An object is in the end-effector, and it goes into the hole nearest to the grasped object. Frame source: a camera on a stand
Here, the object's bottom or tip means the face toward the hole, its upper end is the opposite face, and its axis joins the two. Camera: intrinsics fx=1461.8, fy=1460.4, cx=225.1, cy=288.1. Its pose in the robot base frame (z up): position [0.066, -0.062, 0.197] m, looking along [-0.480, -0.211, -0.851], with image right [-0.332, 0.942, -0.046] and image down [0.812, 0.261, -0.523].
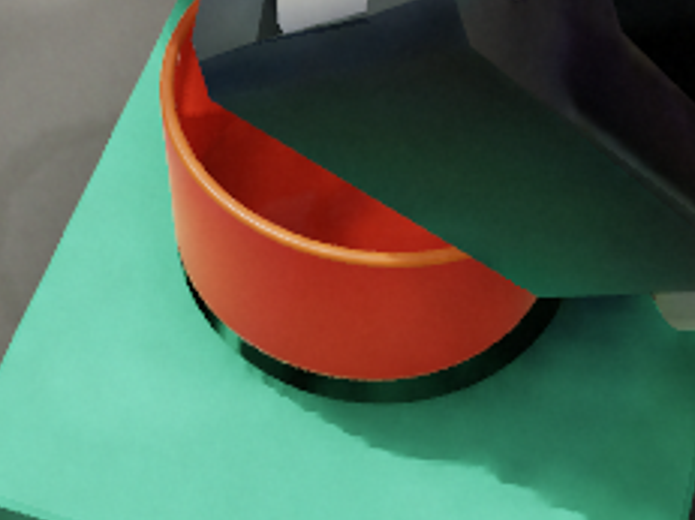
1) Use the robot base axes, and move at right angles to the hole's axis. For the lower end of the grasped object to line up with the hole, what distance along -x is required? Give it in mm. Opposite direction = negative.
3.9

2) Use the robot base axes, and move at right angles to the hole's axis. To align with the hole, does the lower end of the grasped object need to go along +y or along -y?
+y

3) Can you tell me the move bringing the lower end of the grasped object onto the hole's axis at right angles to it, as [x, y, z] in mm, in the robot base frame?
[-3.9, 1.4, 0.0]

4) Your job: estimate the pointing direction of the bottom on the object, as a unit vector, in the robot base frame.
[0.09, -0.04, -1.00]

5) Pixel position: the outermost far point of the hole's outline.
(384, 67)

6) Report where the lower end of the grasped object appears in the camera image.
(359, 226)

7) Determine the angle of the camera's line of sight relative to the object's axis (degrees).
39

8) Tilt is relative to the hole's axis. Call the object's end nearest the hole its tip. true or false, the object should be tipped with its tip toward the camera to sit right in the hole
false

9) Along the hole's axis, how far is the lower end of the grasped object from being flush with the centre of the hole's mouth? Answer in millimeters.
4.0 mm

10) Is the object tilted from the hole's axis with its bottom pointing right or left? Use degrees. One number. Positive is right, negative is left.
-3

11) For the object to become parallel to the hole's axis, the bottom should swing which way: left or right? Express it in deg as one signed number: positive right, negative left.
3

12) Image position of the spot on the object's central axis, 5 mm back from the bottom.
(362, 206)

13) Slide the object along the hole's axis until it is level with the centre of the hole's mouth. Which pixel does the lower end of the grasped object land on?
(359, 240)

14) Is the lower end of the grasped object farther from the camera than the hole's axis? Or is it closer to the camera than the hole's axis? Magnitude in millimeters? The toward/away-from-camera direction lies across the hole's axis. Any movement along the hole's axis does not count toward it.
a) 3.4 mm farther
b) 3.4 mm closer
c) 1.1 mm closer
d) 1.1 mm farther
b

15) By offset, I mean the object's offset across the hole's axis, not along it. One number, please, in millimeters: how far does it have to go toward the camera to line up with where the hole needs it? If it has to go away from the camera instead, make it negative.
-3.4 mm

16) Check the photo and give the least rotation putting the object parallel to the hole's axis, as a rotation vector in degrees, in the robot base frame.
[2, 5, 0]

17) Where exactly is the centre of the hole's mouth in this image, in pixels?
(374, 223)

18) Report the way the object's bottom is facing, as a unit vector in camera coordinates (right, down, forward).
[-0.02, 0.58, 0.81]

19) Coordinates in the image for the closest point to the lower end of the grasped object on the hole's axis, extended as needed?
(375, 209)
